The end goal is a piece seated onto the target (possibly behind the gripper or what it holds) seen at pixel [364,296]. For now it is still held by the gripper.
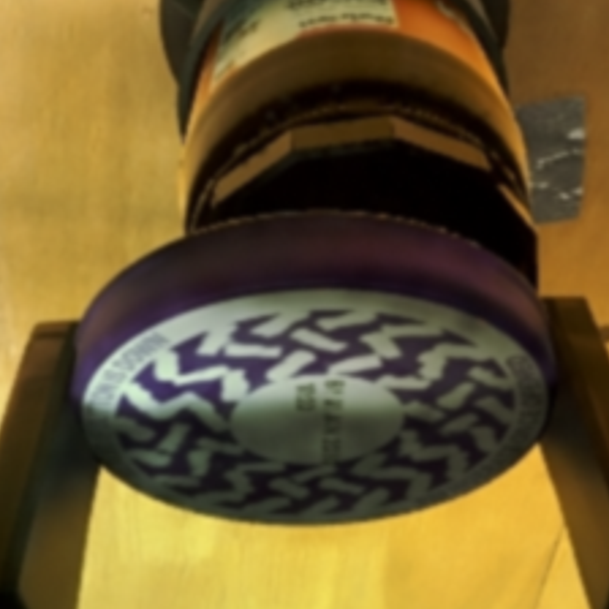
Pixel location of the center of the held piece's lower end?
[316, 365]

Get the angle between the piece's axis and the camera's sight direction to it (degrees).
58.0

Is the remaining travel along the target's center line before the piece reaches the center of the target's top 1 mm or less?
no

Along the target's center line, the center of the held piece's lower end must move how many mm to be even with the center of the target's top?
21 mm

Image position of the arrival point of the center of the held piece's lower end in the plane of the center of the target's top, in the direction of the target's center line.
[314, 276]

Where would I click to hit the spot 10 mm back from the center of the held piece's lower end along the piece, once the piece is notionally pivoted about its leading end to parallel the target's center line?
[317, 417]

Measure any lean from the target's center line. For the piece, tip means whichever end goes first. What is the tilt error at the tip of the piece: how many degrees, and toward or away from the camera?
16.0° toward the camera

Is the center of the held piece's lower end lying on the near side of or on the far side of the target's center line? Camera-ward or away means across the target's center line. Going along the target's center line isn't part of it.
near side

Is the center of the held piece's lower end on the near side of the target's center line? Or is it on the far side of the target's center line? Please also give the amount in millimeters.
5 mm to the near side
